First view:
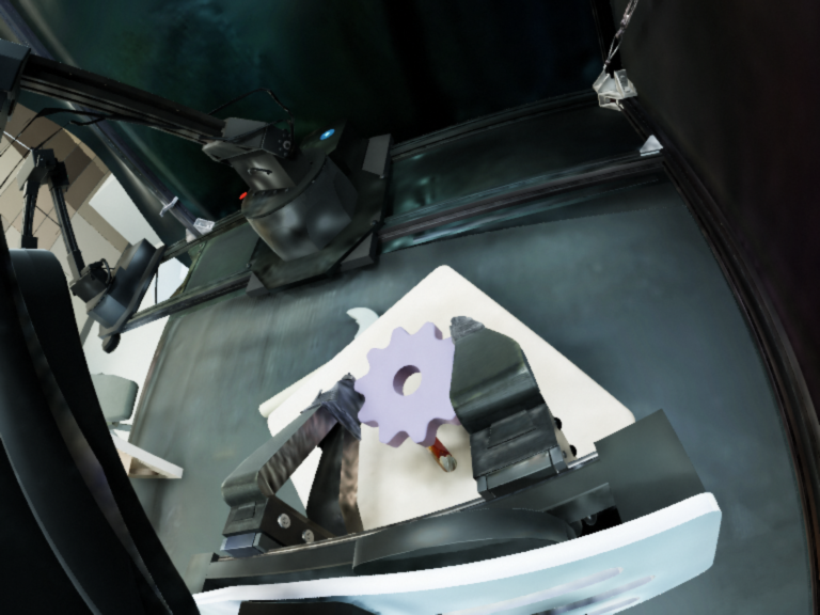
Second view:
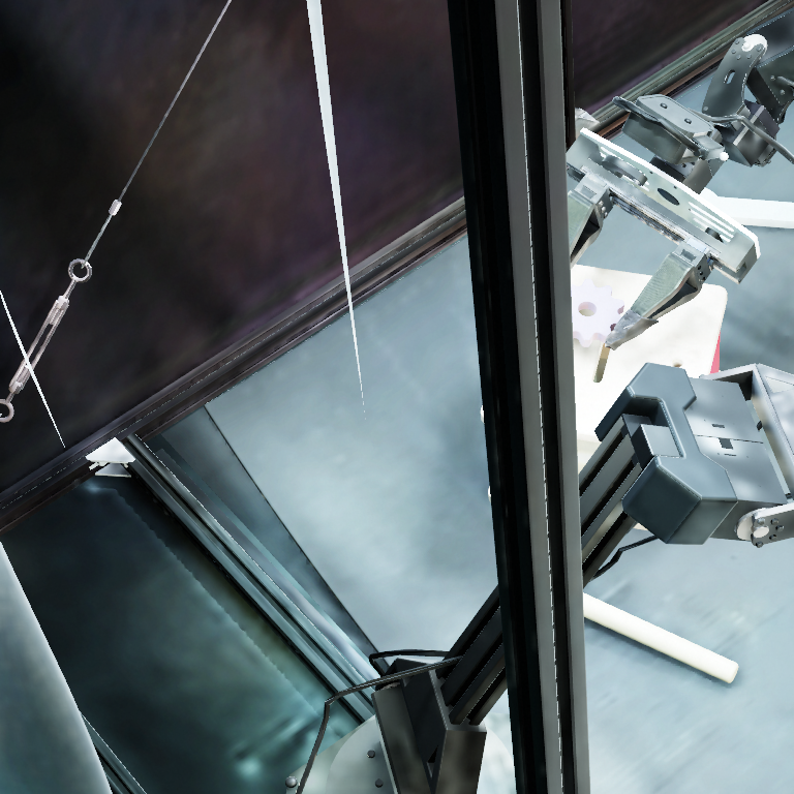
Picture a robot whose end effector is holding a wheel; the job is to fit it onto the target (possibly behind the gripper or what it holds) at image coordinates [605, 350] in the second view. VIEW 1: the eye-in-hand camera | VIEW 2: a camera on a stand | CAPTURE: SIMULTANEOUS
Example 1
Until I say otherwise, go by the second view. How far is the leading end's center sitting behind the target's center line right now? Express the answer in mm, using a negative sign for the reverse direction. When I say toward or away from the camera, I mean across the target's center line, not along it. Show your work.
The second view: leading end at (586, 316), target at (605, 350)
The first view: leading end at (417, 387), target at (417, 427)
Let g be the gap along the axis, d the offset away from the second view's camera, and s the offset to the right in the second view
s ≈ -12.9 mm
In the second view it looks 24.3 mm out along the axis: 0.62 g + 0.79 d = 24.3
In the first view it looks 10.6 mm out along the axis: 0.5 g - 0.86 d - 0.04 s = 10.6
Solving: g = 31.1 mm, d = 6.4 mm
=> 6.4
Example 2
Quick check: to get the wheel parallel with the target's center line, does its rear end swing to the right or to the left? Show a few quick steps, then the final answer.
Leading end at (586, 316)
10 mm back along its center line: (587, 307)
If it were straight, that would be at (585, 307)
The difference has a component of 1.5 px to the right
At about 1.43 px/mm, that's 1.5 / 1.43 = 1.0 mm
Its rear end leans asin(1.0 / 10) = 6° that way, so its leading end points to the left
=> Left
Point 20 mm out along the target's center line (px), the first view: (399, 413)
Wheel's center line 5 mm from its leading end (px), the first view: (411, 383)
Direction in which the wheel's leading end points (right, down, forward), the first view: [0.48, 0.48, 0.73]
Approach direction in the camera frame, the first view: [0.40, 0.56, 0.73]
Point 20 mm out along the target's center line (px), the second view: (605, 332)
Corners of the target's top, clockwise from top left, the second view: (526, 256), (729, 286), (689, 450), (478, 416)
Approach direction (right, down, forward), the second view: [0.08, 0.60, 0.79]
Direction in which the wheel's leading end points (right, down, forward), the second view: [-0.03, 0.58, 0.81]
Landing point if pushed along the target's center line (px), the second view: (587, 344)
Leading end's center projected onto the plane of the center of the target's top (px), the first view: (442, 412)
